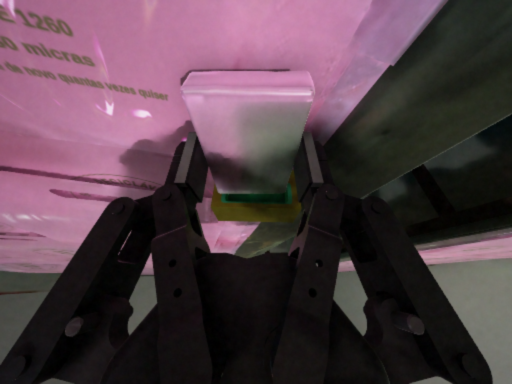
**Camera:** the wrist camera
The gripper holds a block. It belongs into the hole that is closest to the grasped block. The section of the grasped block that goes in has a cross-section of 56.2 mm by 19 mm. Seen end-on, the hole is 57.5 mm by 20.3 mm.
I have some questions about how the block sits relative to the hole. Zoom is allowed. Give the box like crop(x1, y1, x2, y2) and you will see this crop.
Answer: crop(140, 40, 370, 270)
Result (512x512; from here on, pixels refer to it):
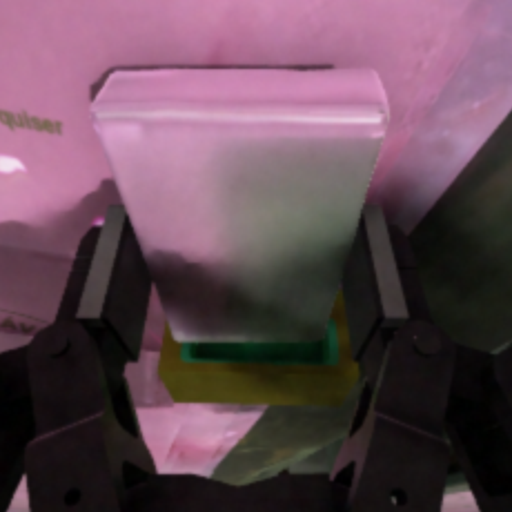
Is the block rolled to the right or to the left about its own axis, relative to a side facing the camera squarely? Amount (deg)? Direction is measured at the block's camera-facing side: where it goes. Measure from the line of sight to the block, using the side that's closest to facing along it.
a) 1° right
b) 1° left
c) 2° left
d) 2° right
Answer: c
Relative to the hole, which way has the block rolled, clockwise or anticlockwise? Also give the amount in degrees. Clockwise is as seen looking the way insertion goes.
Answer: 1° anticlockwise
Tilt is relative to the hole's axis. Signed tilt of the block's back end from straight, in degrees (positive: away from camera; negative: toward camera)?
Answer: +3°
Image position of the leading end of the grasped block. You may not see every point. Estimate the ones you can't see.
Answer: (248, 323)
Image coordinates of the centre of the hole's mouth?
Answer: (260, 338)
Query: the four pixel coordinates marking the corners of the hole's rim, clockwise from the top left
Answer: (193, 316), (327, 320), (330, 362), (188, 359)
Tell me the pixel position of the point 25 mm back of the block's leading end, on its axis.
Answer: (247, 279)
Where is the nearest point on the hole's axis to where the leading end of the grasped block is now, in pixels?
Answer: (260, 322)
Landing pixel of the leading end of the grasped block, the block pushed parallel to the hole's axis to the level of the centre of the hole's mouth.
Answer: (249, 339)
